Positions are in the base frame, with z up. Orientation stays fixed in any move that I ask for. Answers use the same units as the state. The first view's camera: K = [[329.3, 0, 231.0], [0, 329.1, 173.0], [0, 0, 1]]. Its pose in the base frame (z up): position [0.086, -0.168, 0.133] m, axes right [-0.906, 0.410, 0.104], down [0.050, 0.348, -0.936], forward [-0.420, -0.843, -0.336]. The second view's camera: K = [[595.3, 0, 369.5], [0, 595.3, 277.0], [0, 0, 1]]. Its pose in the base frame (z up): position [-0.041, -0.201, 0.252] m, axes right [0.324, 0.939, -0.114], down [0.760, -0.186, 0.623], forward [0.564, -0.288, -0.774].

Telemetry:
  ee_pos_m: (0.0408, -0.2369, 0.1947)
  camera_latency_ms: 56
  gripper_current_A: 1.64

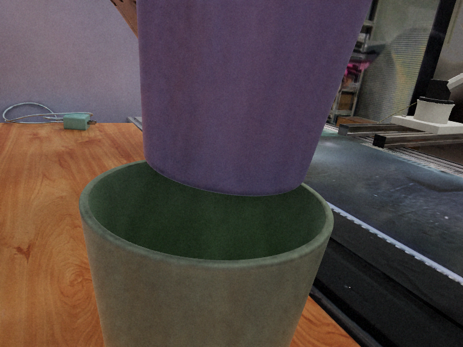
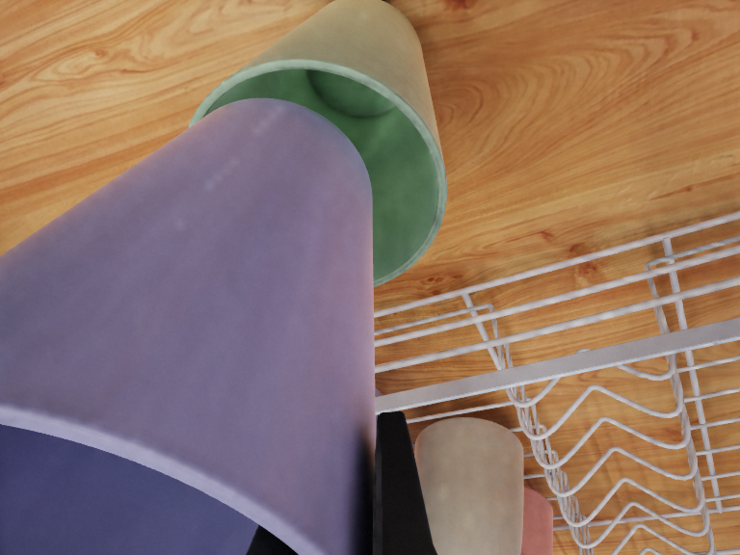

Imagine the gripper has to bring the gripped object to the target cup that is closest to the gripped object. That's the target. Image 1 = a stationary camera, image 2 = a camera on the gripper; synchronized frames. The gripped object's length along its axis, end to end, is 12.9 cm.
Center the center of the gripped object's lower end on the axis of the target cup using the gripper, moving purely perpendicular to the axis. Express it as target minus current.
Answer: (0.0079, 0.0074, 0.0000)

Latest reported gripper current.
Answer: 1.64 A

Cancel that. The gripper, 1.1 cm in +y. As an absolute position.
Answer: (0.0408, -0.2259, 0.1947)
